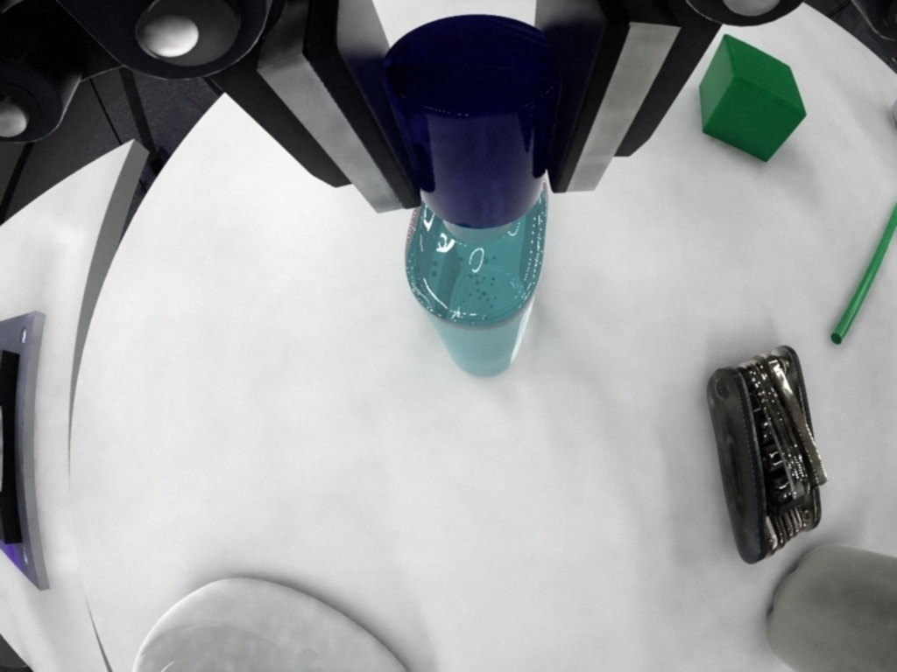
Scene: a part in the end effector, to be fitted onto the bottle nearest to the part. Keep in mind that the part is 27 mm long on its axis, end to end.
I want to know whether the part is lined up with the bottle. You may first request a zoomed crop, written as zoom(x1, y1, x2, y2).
zoom(270, 0, 660, 390)
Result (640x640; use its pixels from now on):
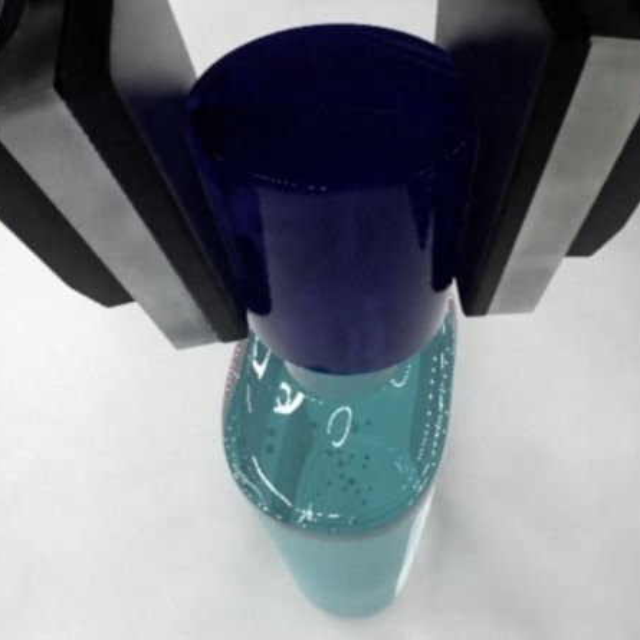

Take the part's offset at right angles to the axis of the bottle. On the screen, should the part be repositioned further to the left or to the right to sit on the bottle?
It should be repositioned further to the left.

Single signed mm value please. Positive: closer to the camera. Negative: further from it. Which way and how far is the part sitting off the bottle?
2

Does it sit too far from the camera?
No.
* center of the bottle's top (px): (342, 346)
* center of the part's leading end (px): (345, 289)
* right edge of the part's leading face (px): (447, 286)
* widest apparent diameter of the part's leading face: 204 px
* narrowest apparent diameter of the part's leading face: 160 px
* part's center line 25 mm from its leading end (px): (333, 107)
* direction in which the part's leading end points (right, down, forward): [0.10, 0.23, 0.97]
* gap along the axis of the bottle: 15 mm
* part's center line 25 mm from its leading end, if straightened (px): (331, 108)
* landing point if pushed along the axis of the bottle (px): (349, 358)
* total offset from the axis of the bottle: 2 mm
